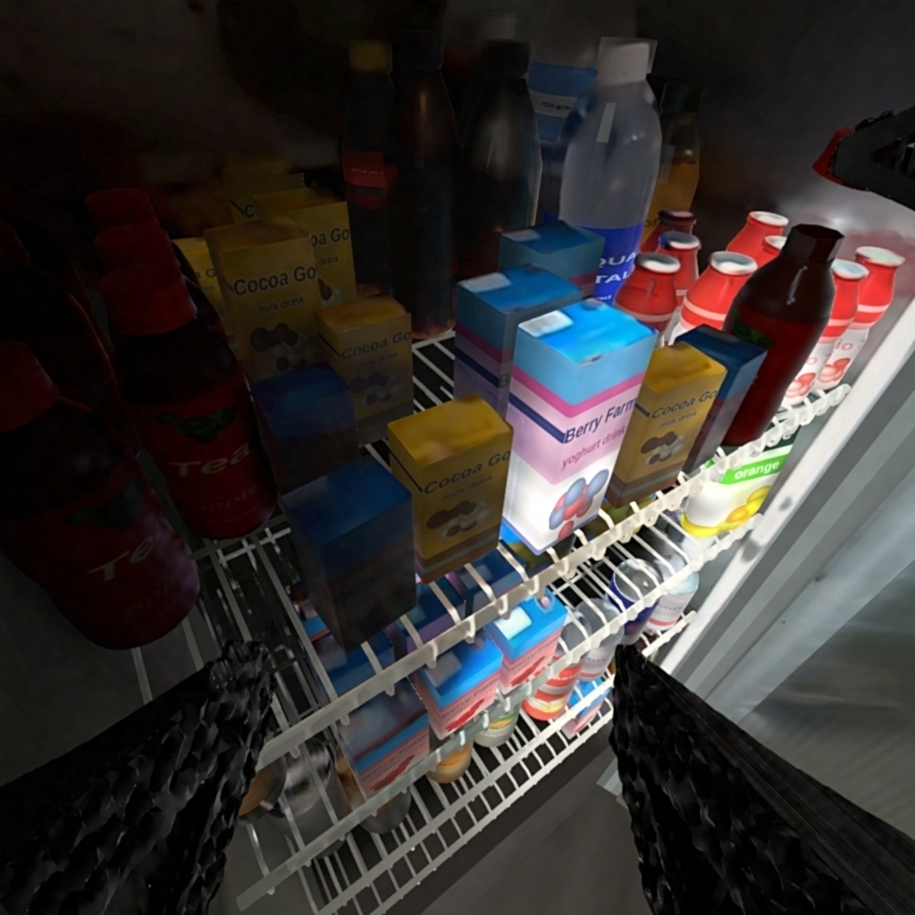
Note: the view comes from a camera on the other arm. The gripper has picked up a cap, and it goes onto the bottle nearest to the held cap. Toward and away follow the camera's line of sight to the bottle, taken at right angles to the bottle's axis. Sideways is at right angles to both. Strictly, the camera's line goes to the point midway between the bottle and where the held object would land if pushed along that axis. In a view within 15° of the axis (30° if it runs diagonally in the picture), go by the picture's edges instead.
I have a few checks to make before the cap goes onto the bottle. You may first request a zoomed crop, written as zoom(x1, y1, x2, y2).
zoom(720, 120, 900, 300)
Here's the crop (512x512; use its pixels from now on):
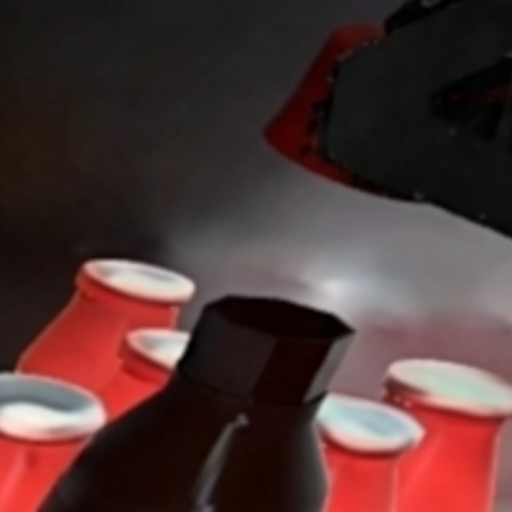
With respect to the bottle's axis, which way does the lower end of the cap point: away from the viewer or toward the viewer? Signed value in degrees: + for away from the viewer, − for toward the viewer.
+2
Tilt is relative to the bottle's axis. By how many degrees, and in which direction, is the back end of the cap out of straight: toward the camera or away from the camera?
2°, toward the camera
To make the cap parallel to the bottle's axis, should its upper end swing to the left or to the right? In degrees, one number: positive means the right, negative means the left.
-10
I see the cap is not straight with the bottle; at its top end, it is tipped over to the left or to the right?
It is tipped to the right.
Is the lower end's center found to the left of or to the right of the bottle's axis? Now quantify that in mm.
left, 0.3 mm
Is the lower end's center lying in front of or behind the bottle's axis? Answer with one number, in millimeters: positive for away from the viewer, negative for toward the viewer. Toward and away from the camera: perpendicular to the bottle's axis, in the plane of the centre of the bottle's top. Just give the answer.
-2.2
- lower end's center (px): [353, 161]
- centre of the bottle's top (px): [278, 317]
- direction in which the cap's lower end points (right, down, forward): [-0.15, 0.63, 0.76]
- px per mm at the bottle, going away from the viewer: 1.7
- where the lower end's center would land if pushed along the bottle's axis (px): [274, 320]
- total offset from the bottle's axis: 2.2 mm
